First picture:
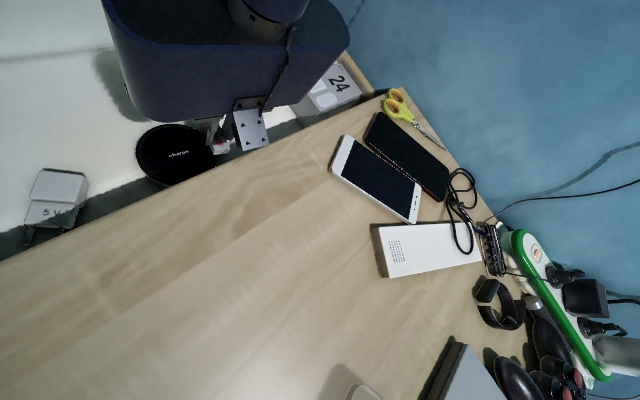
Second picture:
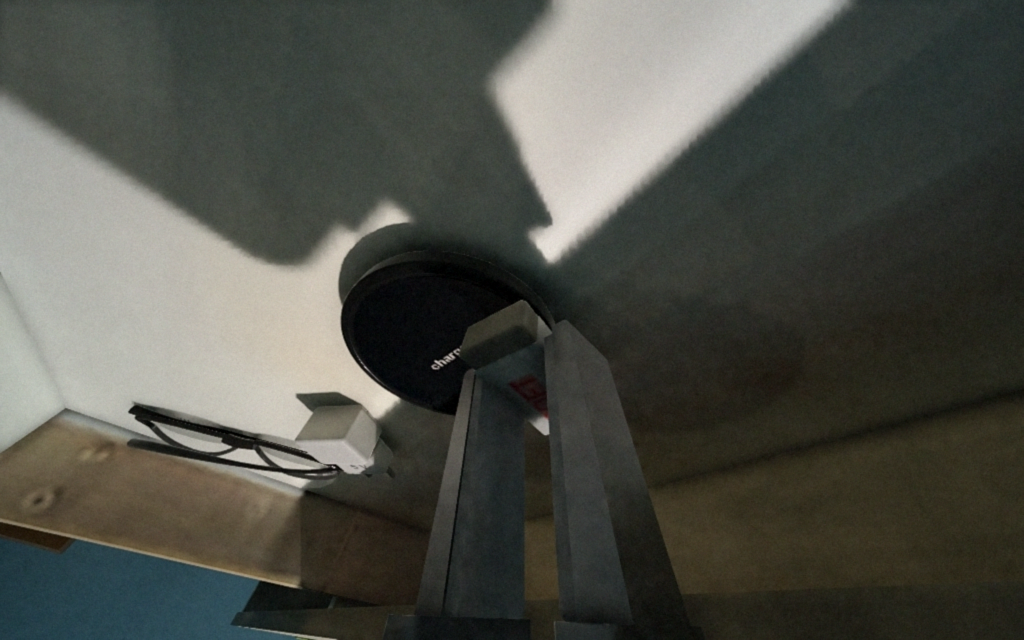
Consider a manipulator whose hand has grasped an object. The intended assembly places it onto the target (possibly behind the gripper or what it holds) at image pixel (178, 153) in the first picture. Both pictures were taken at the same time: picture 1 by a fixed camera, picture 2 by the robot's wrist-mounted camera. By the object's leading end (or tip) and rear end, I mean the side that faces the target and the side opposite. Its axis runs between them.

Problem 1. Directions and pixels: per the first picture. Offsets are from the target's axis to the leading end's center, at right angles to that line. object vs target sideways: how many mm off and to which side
40 mm, right
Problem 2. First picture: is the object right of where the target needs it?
yes
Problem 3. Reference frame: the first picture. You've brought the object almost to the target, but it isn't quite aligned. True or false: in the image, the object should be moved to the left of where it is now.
True
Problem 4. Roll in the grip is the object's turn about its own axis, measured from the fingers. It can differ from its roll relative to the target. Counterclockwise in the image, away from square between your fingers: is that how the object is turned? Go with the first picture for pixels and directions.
No
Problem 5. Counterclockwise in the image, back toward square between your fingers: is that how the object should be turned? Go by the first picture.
Yes
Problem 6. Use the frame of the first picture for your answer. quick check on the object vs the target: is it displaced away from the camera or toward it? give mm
away from the camera, 15 mm
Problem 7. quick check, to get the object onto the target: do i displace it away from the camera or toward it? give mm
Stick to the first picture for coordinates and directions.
toward the camera, 15 mm
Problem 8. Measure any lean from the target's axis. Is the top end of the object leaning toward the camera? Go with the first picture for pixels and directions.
No
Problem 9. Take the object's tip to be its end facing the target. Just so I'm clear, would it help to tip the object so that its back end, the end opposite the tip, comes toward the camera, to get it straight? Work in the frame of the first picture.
Yes
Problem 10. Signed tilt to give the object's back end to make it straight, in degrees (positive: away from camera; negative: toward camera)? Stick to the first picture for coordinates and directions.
-3.2°
